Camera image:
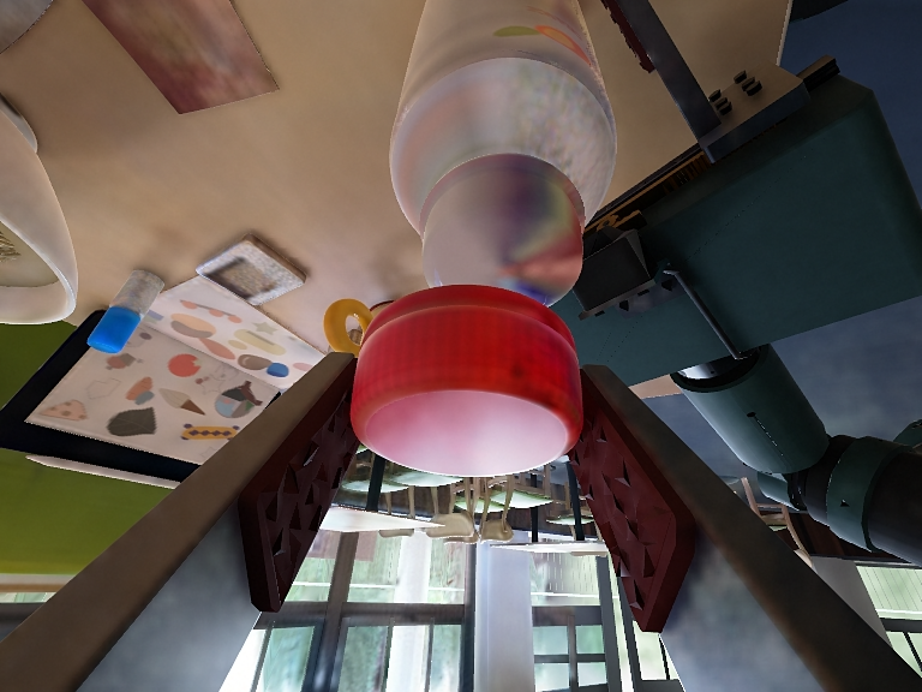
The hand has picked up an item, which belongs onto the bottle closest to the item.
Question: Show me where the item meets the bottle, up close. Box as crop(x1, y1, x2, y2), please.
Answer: crop(250, 90, 680, 520)
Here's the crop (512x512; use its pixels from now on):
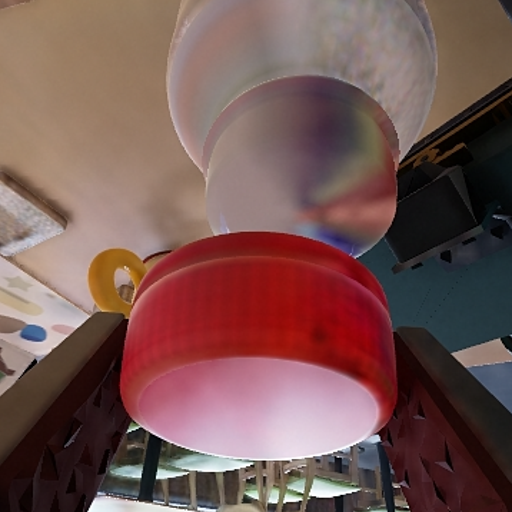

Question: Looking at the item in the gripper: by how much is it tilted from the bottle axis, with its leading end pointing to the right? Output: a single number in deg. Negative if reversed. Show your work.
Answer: Leading end at (259, 321)
10 mm back along its center line: (258, 374)
If it were straight, that would be at (257, 377)
The difference has a component of 0.9 px to the right
At about 6.47 px/mm, that's 0.9 / 6.47 = 0.1 mm
Its back end leans asin(0.1 / 10) = 1° that way, so its leading end points to the left
Final answer: -1

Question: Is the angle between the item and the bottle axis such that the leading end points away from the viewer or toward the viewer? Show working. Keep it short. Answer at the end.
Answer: If it were straight, the item would be seen about 60° from end-on
It's seen about 54° from end-on
Its back end leans 60 - 54 = 6° toward the viewer, so its leading end points away from the viewer
Final answer: away

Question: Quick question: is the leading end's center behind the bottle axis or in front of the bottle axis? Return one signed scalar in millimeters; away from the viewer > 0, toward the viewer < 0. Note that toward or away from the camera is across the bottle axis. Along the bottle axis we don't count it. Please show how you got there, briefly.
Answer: Leading end at (259, 321), bottle at (299, 216)
Gap along the axis ≈ 22.2 mm
Pushed straight on, it lands at (264, 222)
Its miss has a component of 5.8 px away from the viewer
Scale that way ≈ 3.62 px/mm
Offset = 5.8 / 3.62 = 1.6 mm
Final answer: +1.6
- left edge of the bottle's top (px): (205, 216)
